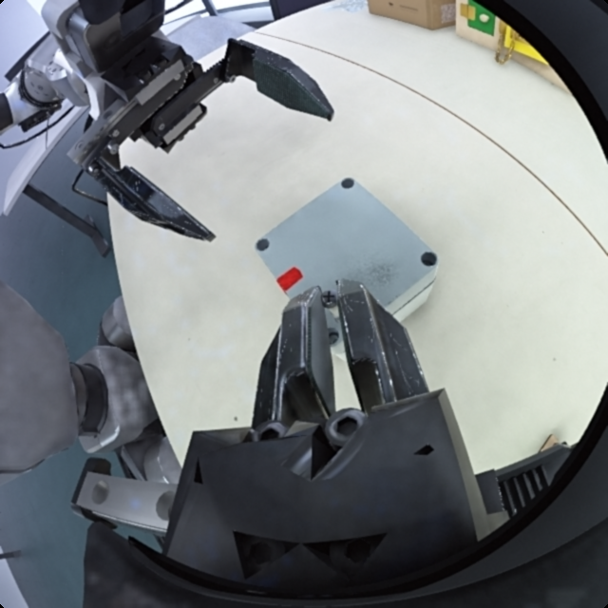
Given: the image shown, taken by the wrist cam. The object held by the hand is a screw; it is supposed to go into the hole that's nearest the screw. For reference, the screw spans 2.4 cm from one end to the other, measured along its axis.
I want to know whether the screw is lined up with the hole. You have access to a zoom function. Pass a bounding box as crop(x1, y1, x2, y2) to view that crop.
crop(310, 270, 410, 370)
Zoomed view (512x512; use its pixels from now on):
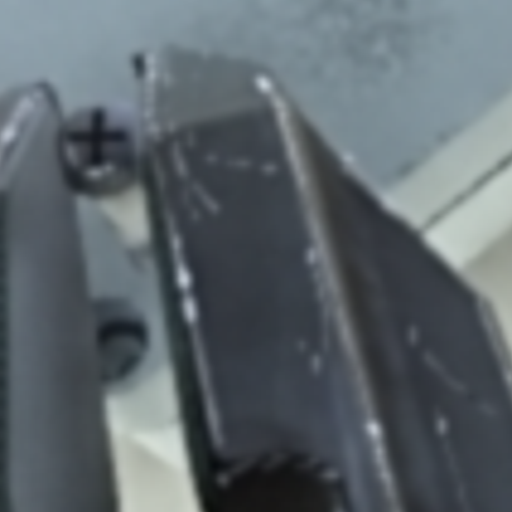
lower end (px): (157, 256)
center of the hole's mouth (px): (105, 339)
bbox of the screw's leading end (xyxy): [132, 232, 182, 280]
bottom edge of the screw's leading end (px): (157, 280)
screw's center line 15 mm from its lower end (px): (122, 186)
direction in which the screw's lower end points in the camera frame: [0.28, 0.39, 0.87]
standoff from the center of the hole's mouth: 16.3 mm
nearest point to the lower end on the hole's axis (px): (71, 299)
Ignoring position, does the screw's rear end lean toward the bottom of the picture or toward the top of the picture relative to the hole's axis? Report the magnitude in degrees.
up, 6°
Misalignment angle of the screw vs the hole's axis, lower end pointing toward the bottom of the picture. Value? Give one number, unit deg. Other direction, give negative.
6
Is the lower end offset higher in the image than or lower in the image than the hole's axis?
higher
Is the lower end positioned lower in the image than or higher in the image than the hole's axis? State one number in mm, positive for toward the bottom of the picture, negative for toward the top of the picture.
-3.2
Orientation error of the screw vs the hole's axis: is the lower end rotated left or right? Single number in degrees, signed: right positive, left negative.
1
